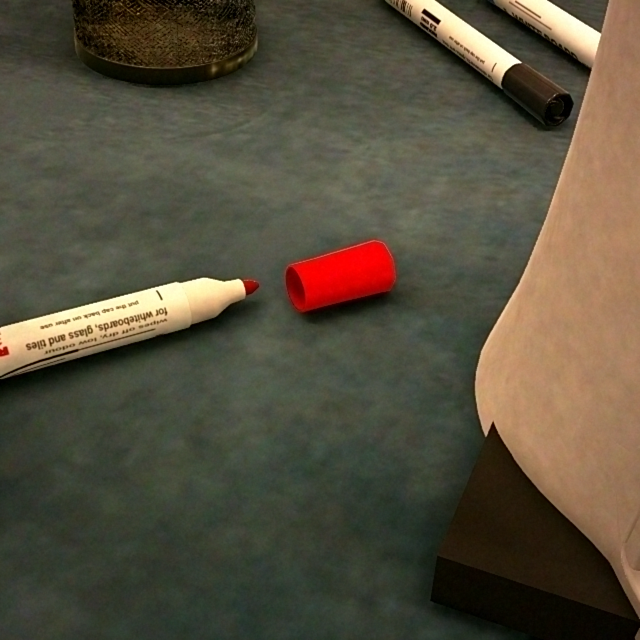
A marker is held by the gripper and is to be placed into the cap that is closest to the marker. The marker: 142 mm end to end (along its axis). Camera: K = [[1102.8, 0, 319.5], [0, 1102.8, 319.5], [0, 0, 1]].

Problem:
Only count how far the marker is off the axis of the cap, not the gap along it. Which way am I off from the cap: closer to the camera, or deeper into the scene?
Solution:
Deeper into the scene.

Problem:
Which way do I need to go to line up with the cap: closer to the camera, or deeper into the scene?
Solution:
Closer to the camera.

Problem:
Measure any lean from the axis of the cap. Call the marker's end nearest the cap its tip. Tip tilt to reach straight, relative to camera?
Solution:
2° toward the camera.

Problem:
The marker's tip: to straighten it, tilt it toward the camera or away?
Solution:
Toward, by 2°.

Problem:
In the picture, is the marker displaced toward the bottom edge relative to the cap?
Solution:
No

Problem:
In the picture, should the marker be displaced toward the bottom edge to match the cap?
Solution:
Yes
